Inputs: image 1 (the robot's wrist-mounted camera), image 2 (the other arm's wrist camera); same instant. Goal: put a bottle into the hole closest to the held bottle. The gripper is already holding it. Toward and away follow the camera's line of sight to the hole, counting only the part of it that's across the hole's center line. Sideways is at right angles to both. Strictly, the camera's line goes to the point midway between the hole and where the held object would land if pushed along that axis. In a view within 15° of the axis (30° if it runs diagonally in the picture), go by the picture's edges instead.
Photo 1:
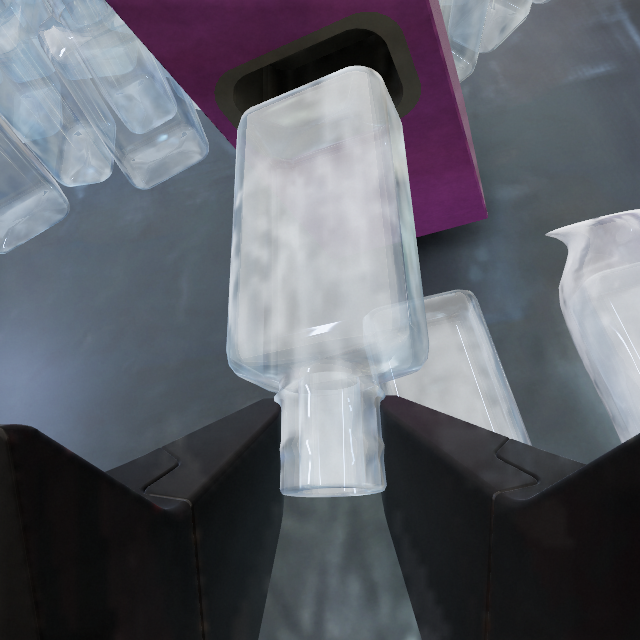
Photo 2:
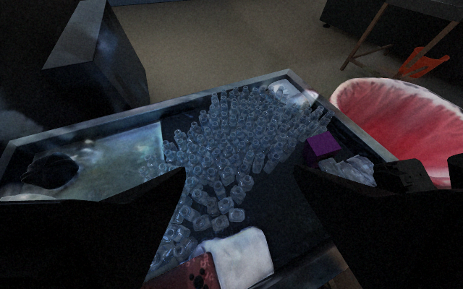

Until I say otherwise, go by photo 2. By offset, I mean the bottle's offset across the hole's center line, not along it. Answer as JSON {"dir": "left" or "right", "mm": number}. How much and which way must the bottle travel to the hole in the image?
{"dir": "right", "mm": 2}
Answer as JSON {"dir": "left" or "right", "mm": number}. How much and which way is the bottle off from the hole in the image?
{"dir": "left", "mm": 2}
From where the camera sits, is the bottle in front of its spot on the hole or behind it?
behind
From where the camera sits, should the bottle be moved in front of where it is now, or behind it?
in front
